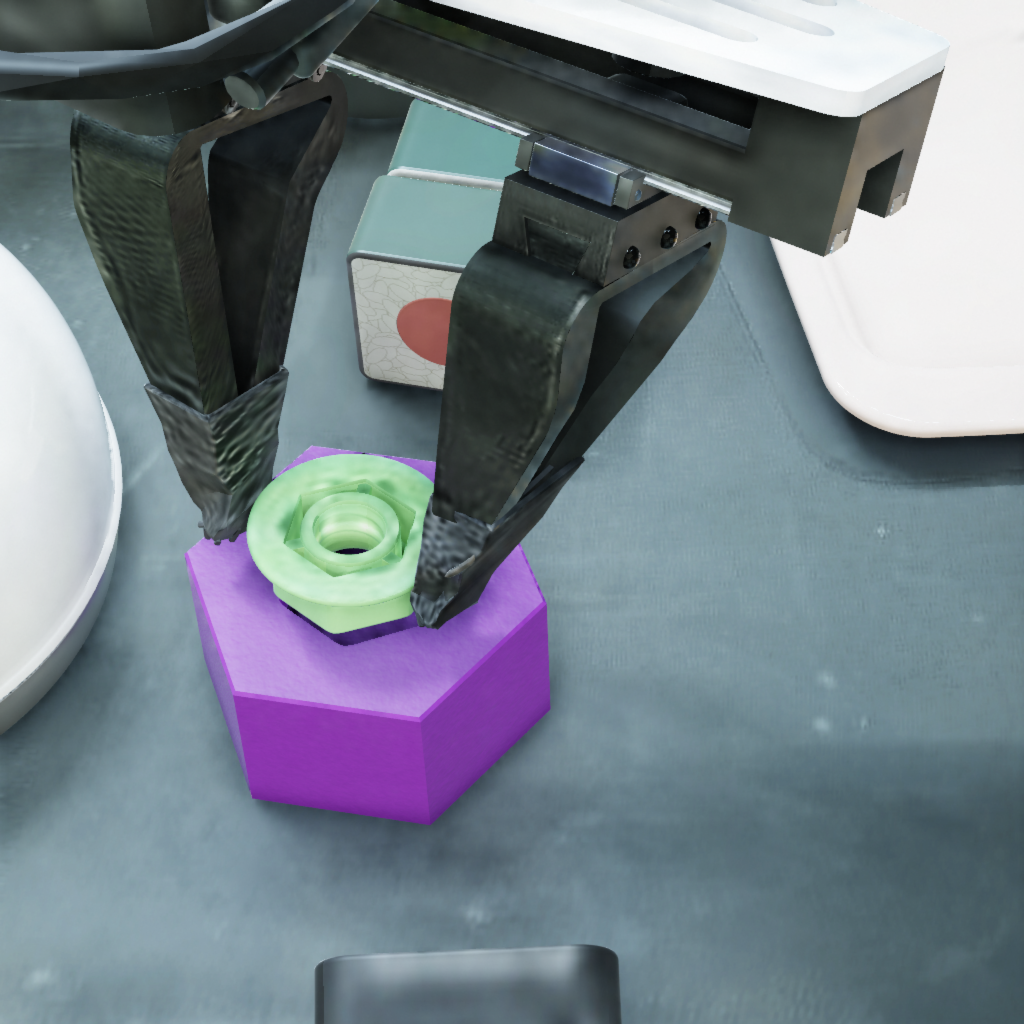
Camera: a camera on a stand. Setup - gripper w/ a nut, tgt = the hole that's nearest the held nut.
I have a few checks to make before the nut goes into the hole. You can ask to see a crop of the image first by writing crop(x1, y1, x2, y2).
crop(140, 340, 530, 730)
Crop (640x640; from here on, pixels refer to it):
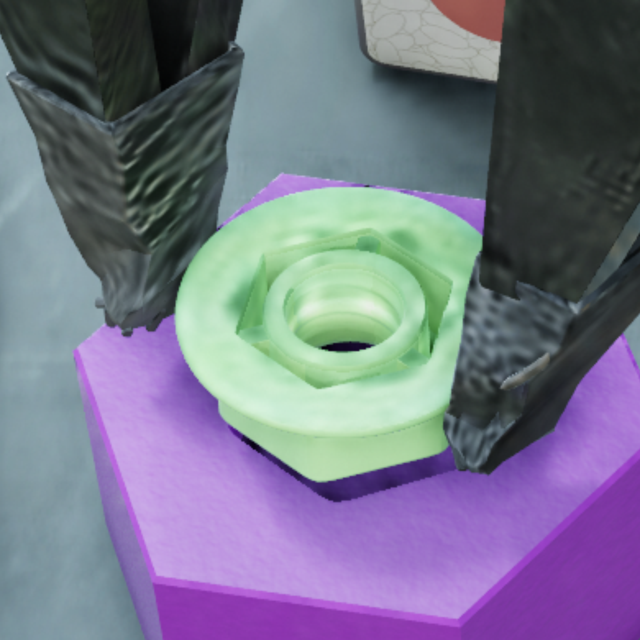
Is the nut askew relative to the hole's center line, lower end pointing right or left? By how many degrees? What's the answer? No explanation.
3° left
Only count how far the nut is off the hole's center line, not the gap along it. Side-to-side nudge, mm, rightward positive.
1.9 mm
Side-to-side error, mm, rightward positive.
-1.9 mm
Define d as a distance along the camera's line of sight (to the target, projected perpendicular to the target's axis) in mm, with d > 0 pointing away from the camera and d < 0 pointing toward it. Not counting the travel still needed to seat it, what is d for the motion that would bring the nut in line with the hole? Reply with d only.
2.3
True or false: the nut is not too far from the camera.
True
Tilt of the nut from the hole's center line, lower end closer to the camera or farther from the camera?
closer
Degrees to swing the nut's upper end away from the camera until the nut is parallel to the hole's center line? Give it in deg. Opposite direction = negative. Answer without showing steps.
-4
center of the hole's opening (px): [366, 388]
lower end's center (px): [348, 388]
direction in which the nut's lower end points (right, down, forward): [-0.01, 0.69, 0.72]
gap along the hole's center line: 3.1 mm
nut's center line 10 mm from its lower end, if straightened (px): [341, 328]
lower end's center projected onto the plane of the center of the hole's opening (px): [350, 407]
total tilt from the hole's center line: 5°
